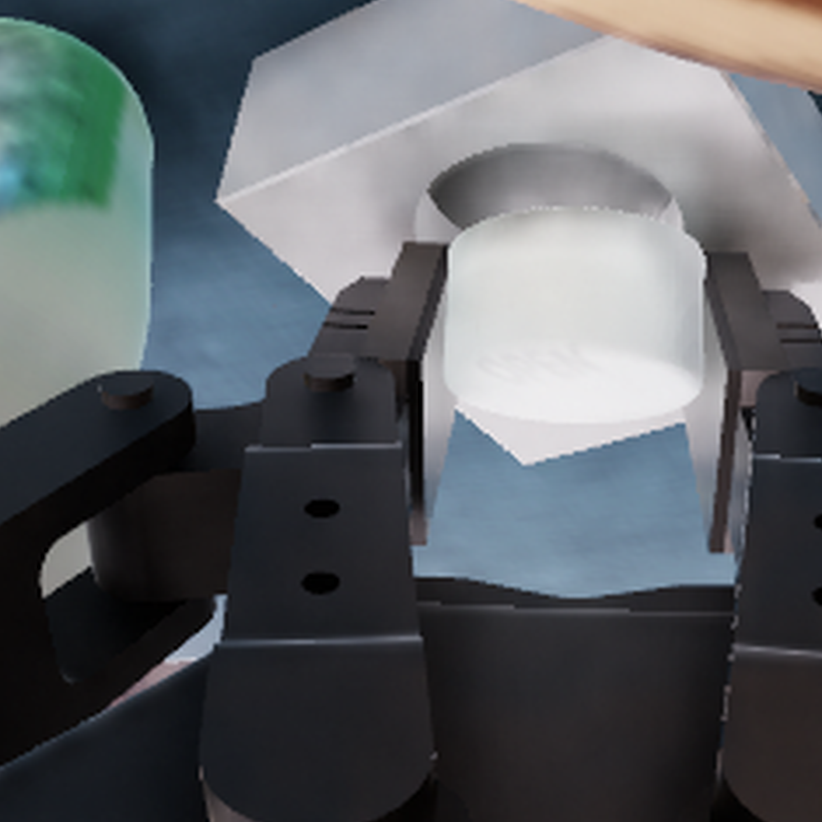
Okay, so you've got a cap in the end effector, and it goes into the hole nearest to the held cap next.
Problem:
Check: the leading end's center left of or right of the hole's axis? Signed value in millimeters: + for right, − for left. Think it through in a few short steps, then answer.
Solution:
Leading end at (576, 259), hole at (548, 234)
Gap along the axis ≈ 6.3 mm
Pushed straight in, it lands at (577, 219)
Its miss has a component of 28.2 px right
Scale that way ≈ 8.09 px/mm
Offset = 28.2 / 8.09 = 3.5 mm
Answer: 3.5

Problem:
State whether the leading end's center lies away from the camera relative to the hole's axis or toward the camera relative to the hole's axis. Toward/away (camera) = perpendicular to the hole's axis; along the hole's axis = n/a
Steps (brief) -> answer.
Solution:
Leading end at (576, 259), hole at (548, 234)
Gap along the axis ≈ 6.3 mm
Pushed straight in, it lands at (577, 219)
Its miss has a component of 15.5 px toward the camera
Scale that way ≈ 5.16 px/mm
Offset = 15.5 / 5.16 = 3.0 mm
Answer: Toward

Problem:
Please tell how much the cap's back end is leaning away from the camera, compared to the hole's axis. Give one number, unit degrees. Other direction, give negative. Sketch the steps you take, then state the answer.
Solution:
Leading end at (576, 259)
10 mm back along its center line: (574, 338)
If it were straight, that would be at (575, 328)
The difference has a component of 13.4 px away from the camera
At about 4.93 px/mm, that's 13.4 / 4.93 = 2.7 mm
Its back end leans asin(2.7 / 10) = 16° that way, so its leading end points toward the camera
Answer: 16
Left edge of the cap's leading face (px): (449, 255)
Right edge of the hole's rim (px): (682, 237)
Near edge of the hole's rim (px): (549, 141)
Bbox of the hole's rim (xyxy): [415, 141, 683, 313]
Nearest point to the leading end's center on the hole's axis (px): (547, 274)
